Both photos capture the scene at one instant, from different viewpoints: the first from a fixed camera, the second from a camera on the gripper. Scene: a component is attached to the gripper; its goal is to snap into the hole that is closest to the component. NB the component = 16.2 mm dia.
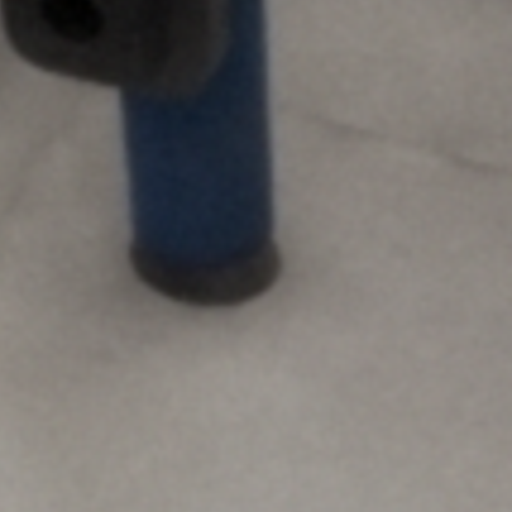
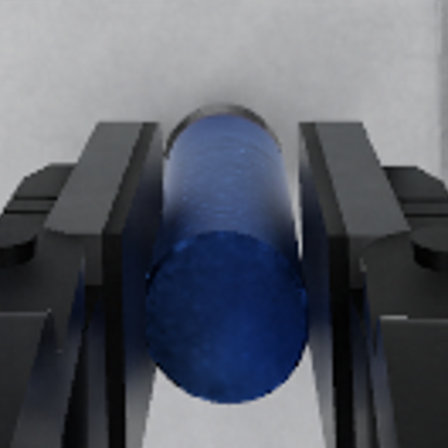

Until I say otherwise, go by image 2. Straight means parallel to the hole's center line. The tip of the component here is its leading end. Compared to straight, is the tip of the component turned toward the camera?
No
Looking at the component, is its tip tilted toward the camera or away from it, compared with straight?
away
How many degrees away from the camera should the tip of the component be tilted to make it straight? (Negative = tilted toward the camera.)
-7°
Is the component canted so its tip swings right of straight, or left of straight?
Right
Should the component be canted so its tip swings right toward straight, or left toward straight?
Left
